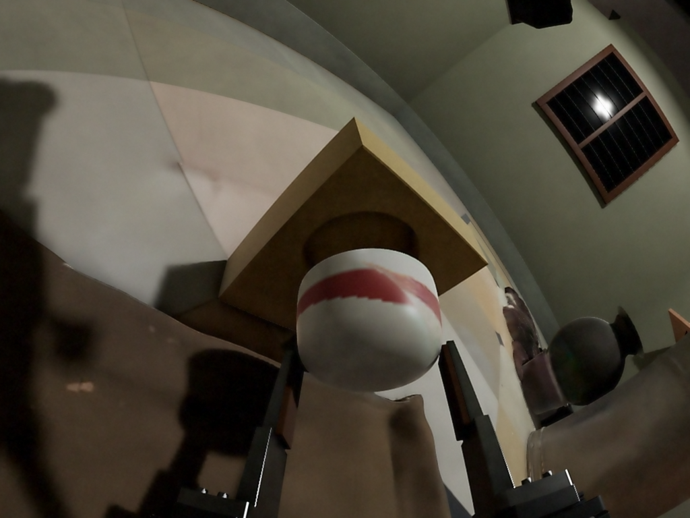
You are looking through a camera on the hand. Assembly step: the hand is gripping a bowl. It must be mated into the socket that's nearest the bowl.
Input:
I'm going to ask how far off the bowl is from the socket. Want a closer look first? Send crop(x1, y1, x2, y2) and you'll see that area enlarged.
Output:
crop(210, 110, 480, 380)
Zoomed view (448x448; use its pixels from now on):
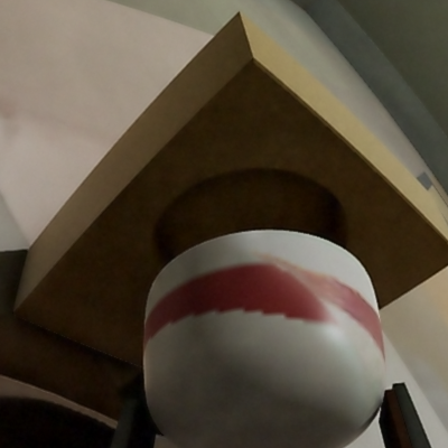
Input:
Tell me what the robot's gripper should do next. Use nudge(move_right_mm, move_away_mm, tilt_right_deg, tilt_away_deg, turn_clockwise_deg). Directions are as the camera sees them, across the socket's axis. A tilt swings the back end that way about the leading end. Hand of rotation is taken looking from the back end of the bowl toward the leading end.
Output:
nudge(-0.2, 3.2, 3, 0, 0)
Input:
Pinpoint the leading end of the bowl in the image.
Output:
(260, 309)
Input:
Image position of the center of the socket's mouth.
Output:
(251, 248)
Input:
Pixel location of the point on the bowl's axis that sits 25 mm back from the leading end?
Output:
(265, 372)
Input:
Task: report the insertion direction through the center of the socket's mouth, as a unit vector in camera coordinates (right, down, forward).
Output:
[-0.07, -0.72, 0.69]
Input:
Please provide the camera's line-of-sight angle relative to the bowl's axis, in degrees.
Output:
54
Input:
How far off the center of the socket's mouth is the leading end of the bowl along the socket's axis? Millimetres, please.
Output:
32.2 mm
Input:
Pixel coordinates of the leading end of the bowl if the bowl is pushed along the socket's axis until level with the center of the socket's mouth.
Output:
(250, 242)
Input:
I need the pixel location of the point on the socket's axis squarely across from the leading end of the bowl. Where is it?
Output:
(260, 314)
